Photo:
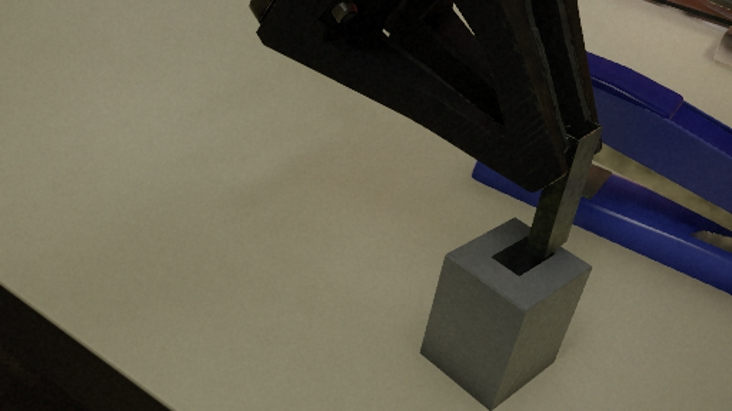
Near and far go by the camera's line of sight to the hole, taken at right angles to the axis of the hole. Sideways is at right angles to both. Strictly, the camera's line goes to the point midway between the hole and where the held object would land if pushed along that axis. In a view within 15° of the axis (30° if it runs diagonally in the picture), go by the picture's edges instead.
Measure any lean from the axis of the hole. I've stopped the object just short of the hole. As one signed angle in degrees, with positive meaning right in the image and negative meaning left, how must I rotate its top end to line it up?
2°

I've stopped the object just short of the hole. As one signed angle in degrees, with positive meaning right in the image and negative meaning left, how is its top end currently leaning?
-2°

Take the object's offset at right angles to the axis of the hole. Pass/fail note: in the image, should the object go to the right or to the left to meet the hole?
To the left

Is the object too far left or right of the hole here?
right

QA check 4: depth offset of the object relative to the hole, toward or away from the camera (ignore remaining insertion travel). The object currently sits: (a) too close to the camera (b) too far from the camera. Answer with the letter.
b
